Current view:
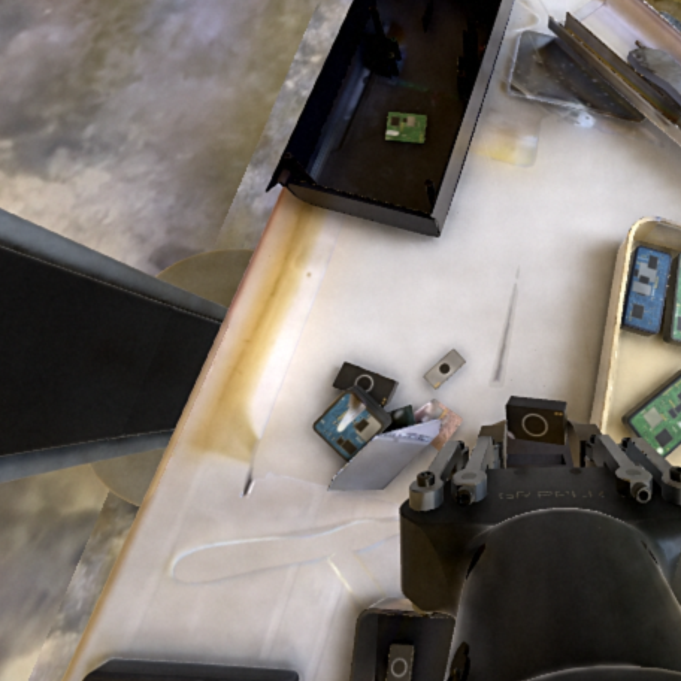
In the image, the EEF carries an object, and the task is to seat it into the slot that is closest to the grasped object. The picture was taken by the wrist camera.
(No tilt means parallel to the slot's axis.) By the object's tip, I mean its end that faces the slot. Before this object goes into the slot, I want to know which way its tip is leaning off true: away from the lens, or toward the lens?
Away from the lens
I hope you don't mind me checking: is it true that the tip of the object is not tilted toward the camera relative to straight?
Yes
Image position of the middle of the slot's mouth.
(535, 459)
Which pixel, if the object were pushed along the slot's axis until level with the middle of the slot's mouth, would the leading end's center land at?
(535, 459)
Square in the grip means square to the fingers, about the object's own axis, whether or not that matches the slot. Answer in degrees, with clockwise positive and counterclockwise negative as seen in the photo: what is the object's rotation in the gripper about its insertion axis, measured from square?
+16°
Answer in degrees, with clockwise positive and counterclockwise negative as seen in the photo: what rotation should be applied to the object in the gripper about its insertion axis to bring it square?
-16°
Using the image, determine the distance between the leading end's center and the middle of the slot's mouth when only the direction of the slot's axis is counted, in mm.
16 mm
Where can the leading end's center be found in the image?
(537, 436)
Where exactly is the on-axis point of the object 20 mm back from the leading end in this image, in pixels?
(536, 408)
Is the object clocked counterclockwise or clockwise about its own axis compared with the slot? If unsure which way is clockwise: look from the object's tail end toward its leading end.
clockwise
